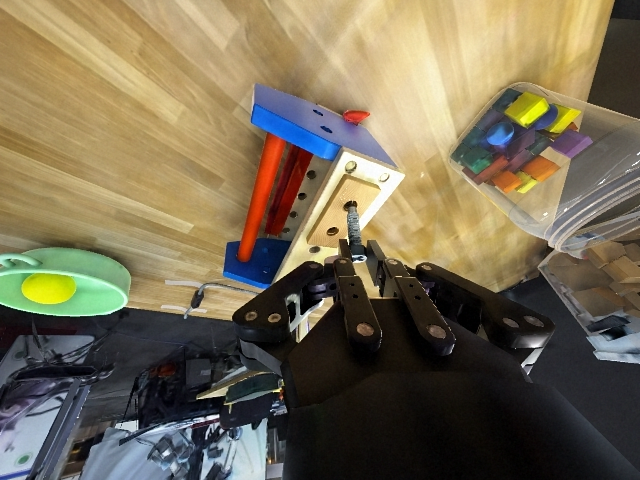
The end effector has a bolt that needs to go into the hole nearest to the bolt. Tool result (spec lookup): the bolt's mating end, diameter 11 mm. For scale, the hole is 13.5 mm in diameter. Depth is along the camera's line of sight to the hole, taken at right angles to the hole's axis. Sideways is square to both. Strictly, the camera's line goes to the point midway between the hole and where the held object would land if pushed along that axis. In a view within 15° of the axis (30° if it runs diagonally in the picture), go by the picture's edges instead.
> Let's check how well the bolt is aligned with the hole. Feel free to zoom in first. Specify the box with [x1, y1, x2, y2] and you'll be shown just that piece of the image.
[320, 170, 420, 270]
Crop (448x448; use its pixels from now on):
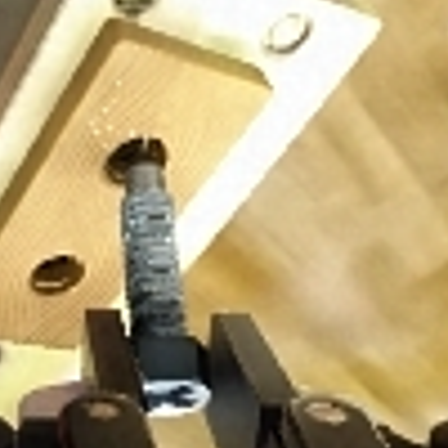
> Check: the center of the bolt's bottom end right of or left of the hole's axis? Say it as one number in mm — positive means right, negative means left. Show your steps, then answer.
Leading end at (143,172), hole at (136,162)
Gap along the axis ≈ 3.1 mm
Pushed straight in, it lands at (139,162)
Its miss has a component of 2.6 px right
Scale that way ≈ 4.78 px/mm
Offset = 2.6 / 4.78 = 0.5 mm
Answer: 0.5
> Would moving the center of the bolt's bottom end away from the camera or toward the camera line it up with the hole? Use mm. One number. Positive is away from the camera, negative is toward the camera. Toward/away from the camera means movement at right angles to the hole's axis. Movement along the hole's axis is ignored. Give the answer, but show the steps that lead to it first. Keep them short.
Leading end at (143,172), hole at (136,162)
Gap along the axis ≈ 3.1 mm
Pushed straight in, it lands at (139,162)
Its miss has a component of 1.3 px away from the camera
Scale that way ≈ 3.31 px/mm
Offset = 1.3 / 3.31 = 0.4 mm
Answer: -0.4
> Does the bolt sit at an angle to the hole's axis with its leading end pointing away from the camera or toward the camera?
toward
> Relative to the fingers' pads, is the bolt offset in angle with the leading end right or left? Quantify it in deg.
left, 1°
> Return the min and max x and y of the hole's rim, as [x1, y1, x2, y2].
[105, 137, 167, 186]
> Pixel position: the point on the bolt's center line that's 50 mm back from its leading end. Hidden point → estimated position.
(163,395)
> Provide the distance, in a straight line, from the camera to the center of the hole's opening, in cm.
19.9 cm
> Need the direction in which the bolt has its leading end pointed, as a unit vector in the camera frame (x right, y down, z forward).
[-0.01, -0.91, 0.42]
